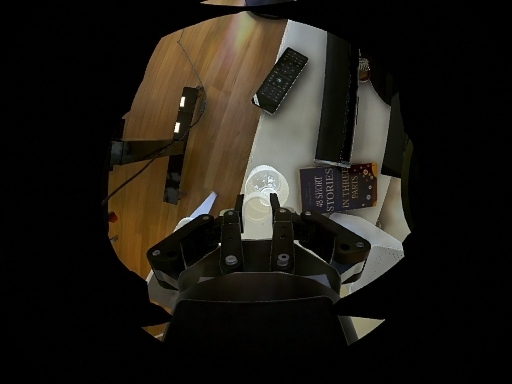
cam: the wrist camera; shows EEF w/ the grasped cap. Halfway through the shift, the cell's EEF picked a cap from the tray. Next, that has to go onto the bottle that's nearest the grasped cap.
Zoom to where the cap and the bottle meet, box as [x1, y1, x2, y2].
[220, 160, 320, 260]
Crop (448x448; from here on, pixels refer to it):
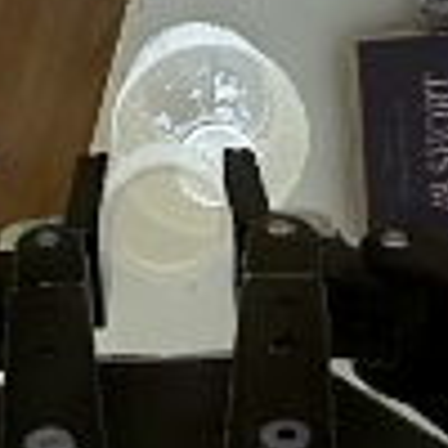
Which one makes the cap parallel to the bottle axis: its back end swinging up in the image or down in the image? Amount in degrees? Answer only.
Up, 4 degrees
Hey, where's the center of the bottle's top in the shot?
[218, 168]
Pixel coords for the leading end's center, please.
[166, 204]
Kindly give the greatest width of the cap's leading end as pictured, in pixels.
130 px
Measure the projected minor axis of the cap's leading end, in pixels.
122 px
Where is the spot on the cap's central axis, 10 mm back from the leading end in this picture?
[167, 220]
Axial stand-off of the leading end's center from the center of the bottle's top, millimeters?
Can't tell exactly from nearly end-on: about 45 to 70 mm. A look from the side would settle it.
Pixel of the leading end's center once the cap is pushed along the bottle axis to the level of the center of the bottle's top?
[167, 157]
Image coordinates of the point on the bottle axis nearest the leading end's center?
[231, 218]
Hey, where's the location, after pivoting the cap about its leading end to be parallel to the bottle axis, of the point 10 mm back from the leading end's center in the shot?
[166, 217]
